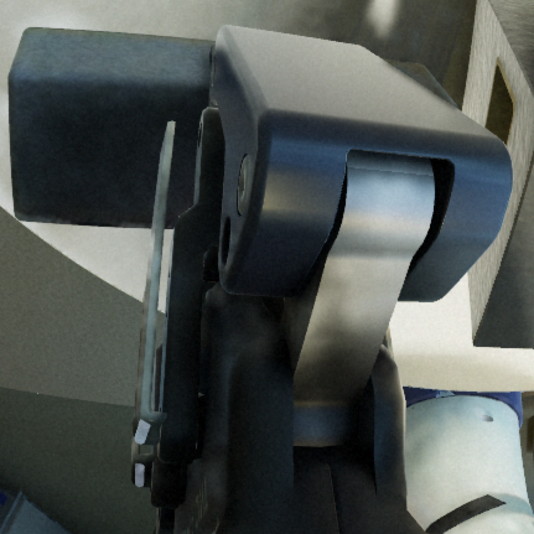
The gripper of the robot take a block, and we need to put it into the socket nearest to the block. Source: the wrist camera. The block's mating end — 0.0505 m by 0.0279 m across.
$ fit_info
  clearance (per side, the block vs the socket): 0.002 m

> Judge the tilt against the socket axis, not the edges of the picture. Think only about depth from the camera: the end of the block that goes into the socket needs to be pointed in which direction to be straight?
Toward the camera
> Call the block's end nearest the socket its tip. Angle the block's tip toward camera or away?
toward
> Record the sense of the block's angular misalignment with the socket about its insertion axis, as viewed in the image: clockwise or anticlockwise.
clockwise
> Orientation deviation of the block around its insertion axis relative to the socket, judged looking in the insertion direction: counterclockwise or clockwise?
clockwise
